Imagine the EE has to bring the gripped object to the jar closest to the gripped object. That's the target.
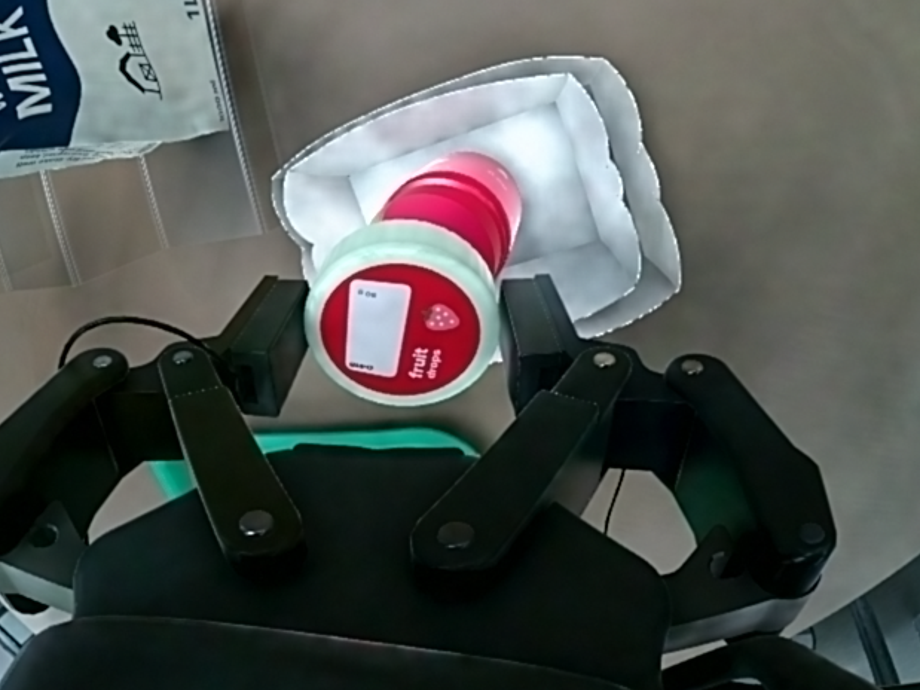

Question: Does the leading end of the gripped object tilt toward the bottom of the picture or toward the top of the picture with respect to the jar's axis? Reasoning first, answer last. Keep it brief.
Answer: Leading end at x=404, y=302
10 mm back along its center line: x=402, y=320
If it were straight, that would be at x=394, y=316
The difference has a component of 3.2 px toward the bottom of the picture
At about 3.09 px/mm, that's 3.2 / 3.09 = 1.0 mm
Its rear end leans asin(1.0 / 10) = 6° that way, so its leading end points toward the top of the picture
Answer: up
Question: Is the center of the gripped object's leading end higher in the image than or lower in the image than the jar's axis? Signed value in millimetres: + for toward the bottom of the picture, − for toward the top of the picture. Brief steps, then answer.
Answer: Leading end at x=404, y=302, jar at x=426, y=260
Gap along the axis ≈ 26.2 mm
Pushed straight on, it lands at x=425, y=272
Its miss has a component of 12.0 px toward the bottom of the picture
Scale that way ≈ 2.69 px/mm
Offset = 12.0 / 2.69 = 4.5 mm
Answer: 4.5
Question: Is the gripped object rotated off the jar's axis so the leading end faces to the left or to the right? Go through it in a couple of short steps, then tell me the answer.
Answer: Leading end at x=404, y=302
10 mm back along its center line: x=402, y=320
If it were straight, that would be at x=394, y=316
The difference has a component of 7.3 px to the right
At about 3.37 px/mm, that's 7.3 / 3.37 = 2.2 mm
Its rear end leans asin(2.2 / 10) = 13° that way, so its leading end points to the left
Answer: left
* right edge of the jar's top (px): x=495, y=266
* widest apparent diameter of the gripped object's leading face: 181 px
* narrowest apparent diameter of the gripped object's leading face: 154 px
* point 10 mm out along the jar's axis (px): x=419, y=270
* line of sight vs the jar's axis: 24°
